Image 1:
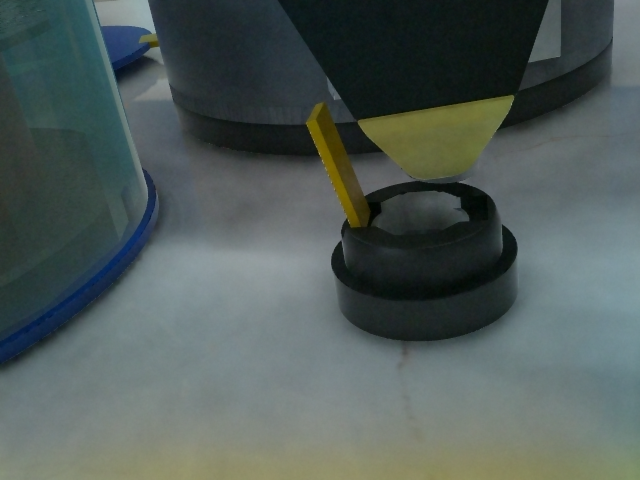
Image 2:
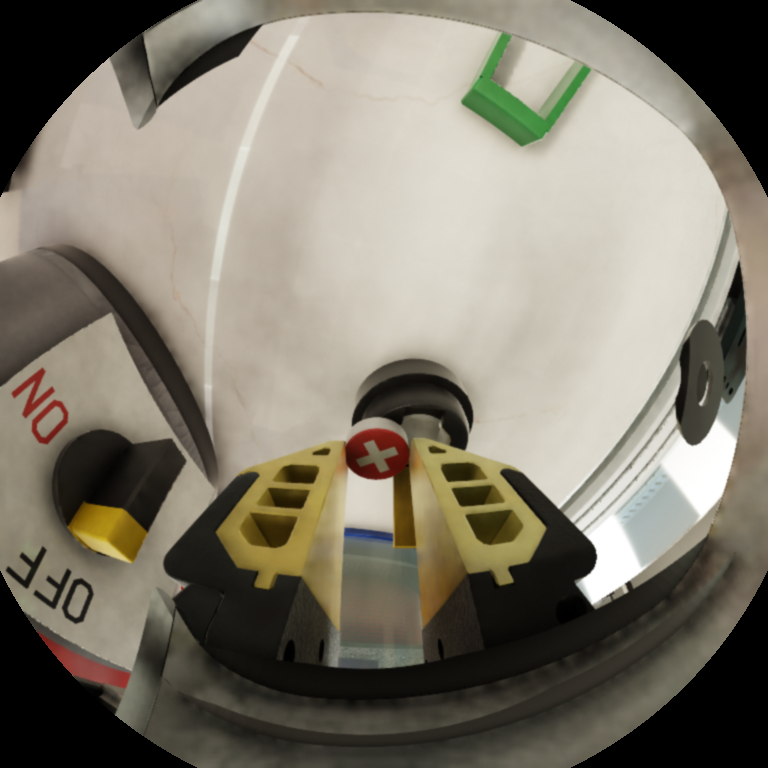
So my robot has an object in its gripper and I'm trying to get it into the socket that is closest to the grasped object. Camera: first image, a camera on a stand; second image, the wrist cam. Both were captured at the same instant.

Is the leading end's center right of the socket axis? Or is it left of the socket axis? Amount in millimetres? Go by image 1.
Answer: 5 mm right

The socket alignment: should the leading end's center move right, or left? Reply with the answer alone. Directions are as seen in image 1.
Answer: Left

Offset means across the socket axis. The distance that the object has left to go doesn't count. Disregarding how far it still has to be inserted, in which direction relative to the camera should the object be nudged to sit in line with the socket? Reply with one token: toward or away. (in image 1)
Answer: toward

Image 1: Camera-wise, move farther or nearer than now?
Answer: Nearer

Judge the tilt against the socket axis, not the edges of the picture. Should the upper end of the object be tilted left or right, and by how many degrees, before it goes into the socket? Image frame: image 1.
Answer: Left, 5.5 degrees
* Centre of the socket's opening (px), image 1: (425, 210)
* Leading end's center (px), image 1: (439, 167)
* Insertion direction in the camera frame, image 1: [0.15, 0.87, 0.47]
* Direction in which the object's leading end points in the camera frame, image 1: [0.06, 0.87, 0.48]
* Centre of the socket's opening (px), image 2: (417, 443)
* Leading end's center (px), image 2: (376, 442)
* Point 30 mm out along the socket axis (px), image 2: (427, 507)
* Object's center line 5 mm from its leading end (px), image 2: (376, 451)
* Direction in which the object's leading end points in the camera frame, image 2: [-0.03, -0.43, 0.90]
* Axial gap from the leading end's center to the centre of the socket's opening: 5 mm
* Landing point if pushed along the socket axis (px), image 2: (376, 433)
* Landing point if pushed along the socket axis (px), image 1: (441, 184)

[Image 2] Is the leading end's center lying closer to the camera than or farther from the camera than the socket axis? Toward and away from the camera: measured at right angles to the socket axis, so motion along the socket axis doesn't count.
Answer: Closer
